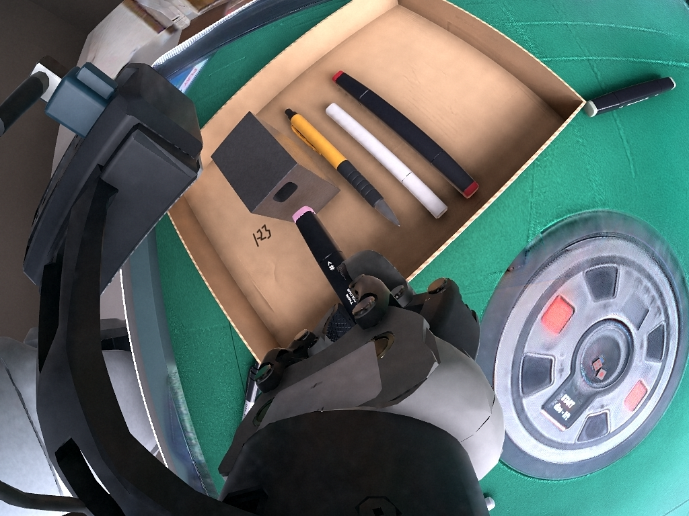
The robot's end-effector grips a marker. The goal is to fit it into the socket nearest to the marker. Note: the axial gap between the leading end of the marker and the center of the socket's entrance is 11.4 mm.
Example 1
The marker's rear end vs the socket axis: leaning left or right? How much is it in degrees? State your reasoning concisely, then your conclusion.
Leading end at (301, 212)
50 mm back along its center line: (342, 276)
If it were straight, that would be at (351, 271)
The difference has a component of 9.8 px left
At about 1.69 px/mm, that's 9.8 / 1.69 = 5.8 mm
Its rear end leans asin(5.8 / 50) = 7° that way, so its leading end points right
Answer: 7° left
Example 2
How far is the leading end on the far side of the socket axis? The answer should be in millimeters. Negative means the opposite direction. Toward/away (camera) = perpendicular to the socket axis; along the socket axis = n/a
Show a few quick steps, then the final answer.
Leading end at (301, 212), socket at (285, 192)
Gap along the axis ≈ 11.4 mm
Pushed straight in, it lands at (291, 200)
Its miss has a component of 9.7 px away from the camera
Scale that way ≈ 0.72 px/mm
Offset = 9.7 / 0.72 = 13.5 mm
Answer: 13.5
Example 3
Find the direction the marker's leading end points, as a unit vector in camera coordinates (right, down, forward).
[-0.52, -0.81, 0.27]
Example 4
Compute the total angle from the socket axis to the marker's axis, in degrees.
8
